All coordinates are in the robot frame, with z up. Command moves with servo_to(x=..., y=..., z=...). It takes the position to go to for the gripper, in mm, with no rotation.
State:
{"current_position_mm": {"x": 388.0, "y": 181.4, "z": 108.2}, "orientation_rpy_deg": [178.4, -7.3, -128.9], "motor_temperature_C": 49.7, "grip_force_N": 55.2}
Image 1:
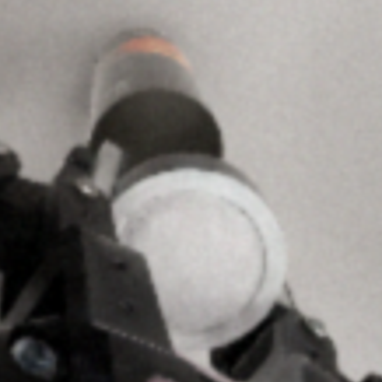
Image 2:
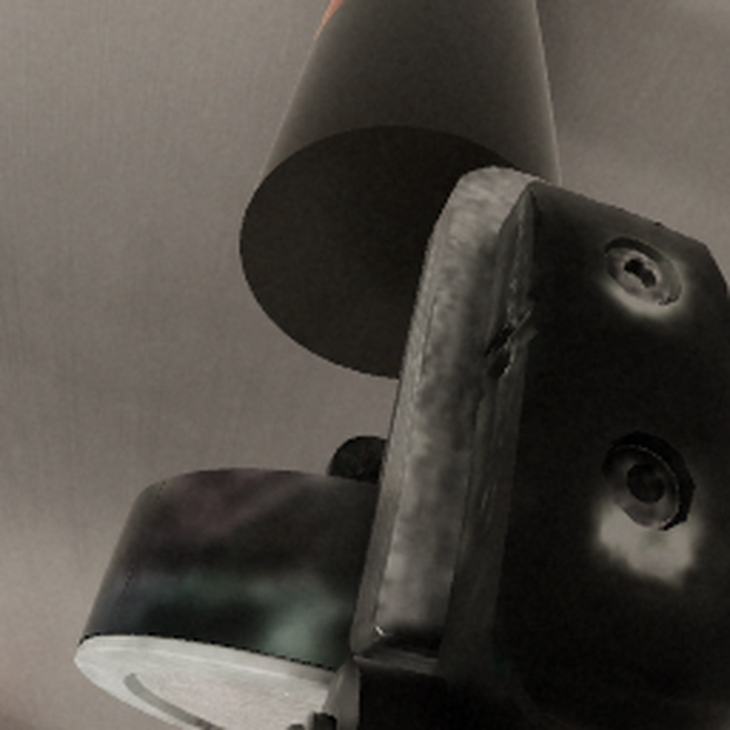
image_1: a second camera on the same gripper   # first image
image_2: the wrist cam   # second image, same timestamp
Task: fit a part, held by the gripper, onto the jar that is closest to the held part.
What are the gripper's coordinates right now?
{"x": 388.0, "y": 181.4, "z": 108.2}

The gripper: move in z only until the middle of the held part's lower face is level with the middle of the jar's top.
servo_to(x=388.0, y=181.4, z=63.3)
